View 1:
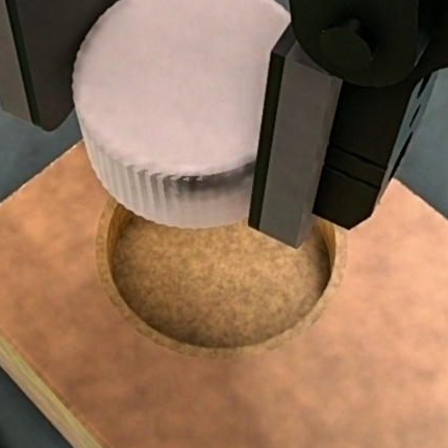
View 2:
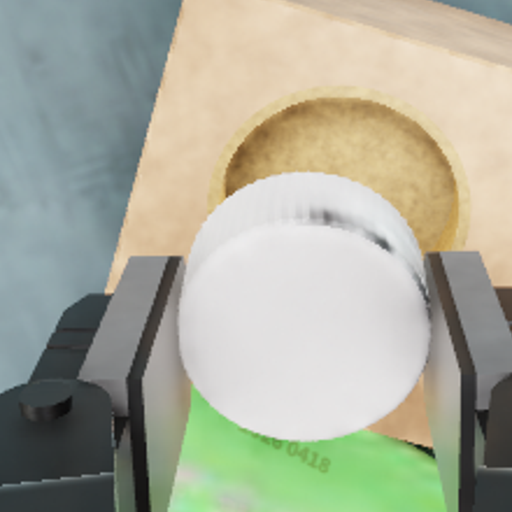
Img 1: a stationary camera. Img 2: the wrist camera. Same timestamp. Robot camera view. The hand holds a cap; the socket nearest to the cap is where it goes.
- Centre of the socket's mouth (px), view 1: [220, 241]
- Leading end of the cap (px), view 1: [196, 132]
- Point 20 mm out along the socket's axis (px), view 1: [218, 178]
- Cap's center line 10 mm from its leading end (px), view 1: [194, 94]
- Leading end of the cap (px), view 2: [305, 275]
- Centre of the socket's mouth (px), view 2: [339, 211]
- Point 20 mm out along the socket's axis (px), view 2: [338, 266]
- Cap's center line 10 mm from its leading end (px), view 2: [305, 313]
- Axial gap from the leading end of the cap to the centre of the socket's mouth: 26.7 mm
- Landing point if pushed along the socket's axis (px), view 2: [310, 201]
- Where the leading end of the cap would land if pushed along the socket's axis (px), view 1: [201, 222]

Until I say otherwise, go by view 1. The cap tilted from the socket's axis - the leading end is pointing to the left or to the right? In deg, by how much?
1° right

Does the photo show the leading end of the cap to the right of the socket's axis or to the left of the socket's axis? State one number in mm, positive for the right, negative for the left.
-2.9

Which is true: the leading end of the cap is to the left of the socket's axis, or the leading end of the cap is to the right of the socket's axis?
Left

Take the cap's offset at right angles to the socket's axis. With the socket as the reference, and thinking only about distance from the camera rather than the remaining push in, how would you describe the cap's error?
Further from the camera than the target

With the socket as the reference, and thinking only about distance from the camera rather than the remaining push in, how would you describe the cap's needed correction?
Closer to the camera

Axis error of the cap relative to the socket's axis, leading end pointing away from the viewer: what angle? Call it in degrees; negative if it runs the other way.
3

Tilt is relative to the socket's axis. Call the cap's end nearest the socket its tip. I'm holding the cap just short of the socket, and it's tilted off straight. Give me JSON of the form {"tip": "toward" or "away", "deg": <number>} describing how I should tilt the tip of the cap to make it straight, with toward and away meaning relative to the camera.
{"tip": "toward", "deg": 3}
